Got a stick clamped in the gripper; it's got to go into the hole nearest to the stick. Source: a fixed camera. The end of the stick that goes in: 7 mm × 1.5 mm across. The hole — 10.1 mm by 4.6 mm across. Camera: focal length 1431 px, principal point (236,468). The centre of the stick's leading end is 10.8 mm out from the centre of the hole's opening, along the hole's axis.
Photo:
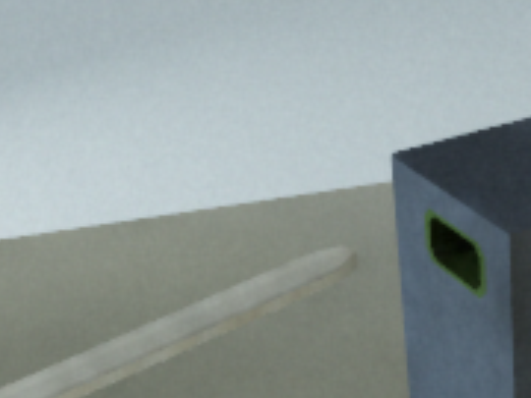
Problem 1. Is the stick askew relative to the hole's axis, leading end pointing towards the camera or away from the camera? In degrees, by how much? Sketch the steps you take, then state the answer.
If it were straight, the stick would be seen about 71° from end-on
It's seen about 66° from end-on
Its back end leans 71 - 66 = 5° towards the camera, so its leading end points away from the camera
=> 5° away

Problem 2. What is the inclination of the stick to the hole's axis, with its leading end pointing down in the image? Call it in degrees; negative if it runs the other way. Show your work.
Leading end at (350,255)
20 mm back along its center line: (154,342)
If it were straight, that would be at (139,313)
The difference has a component of 31.6 px down in the image
At about 11.67 px/mm, that's 31.6 / 11.67 = 2.7 mm
Its back end leans asin(2.7 / 20) = 8° that way, so its leading end points up in the image
=> -8

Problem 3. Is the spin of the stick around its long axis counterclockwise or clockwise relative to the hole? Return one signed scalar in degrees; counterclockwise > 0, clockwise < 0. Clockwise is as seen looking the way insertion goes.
8
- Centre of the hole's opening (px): (454,252)
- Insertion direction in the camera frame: [0.93, -0.28, 0.22]
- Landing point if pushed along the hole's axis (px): (458,226)
